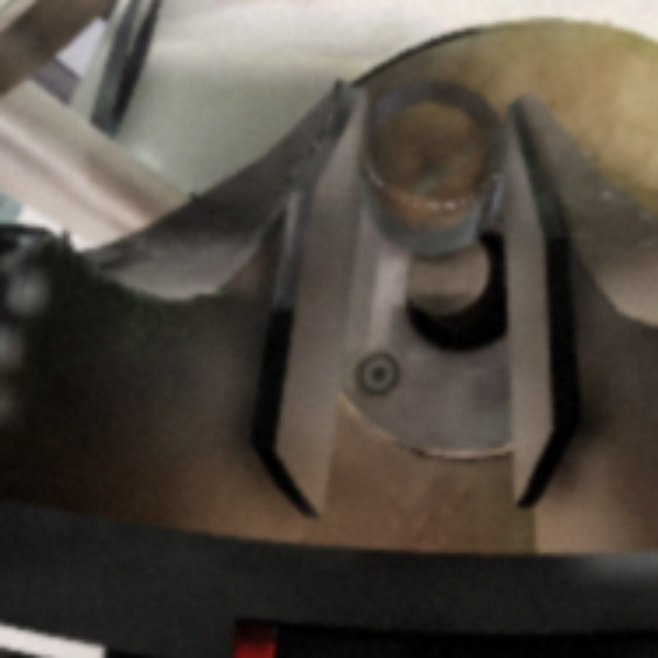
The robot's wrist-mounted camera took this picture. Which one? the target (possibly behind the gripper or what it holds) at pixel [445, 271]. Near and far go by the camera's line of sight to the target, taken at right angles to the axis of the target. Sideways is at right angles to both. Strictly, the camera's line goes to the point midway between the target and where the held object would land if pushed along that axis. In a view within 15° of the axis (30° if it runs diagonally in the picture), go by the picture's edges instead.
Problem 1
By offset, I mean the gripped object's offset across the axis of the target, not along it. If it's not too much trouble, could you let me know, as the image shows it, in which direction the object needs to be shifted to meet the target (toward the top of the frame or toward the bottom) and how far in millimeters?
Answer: Toward the bottom of the frame, 9.3 mm
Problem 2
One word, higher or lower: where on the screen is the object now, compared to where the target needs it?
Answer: higher
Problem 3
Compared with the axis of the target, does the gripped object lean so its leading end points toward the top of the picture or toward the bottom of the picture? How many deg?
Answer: 18.3° down
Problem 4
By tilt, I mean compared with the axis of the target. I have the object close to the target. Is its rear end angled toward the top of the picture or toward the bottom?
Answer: Top
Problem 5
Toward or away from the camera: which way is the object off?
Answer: Toward the camera
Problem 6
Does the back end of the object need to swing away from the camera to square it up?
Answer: Yes
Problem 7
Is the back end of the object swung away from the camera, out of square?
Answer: No
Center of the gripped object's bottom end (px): (429, 189)
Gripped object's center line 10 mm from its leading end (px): (430, 162)
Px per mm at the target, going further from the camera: 4.3
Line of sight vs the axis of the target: 30.5°
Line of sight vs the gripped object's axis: 26.4°
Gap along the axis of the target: 28.0 mm
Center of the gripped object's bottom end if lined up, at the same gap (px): (382, 219)
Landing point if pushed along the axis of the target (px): (487, 245)
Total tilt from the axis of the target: 24.9°
